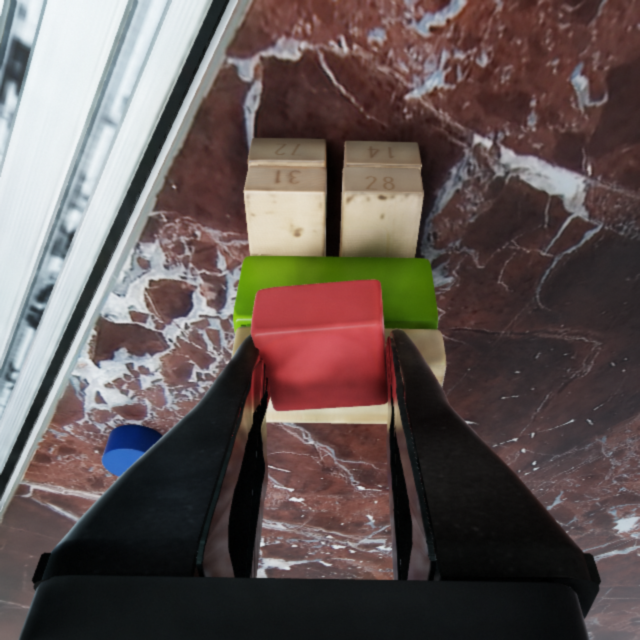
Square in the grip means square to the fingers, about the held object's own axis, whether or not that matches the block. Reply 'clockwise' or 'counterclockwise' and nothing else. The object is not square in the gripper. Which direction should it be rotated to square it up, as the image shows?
clockwise
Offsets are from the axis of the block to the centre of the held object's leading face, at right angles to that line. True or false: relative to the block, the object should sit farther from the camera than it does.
True
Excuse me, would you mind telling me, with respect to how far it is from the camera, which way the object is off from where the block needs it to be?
Too near the camera
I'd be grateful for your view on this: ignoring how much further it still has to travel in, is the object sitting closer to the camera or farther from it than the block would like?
closer
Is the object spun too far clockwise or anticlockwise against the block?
anticlockwise
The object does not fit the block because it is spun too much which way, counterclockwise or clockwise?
counterclockwise
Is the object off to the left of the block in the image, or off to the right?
It's off to the left.
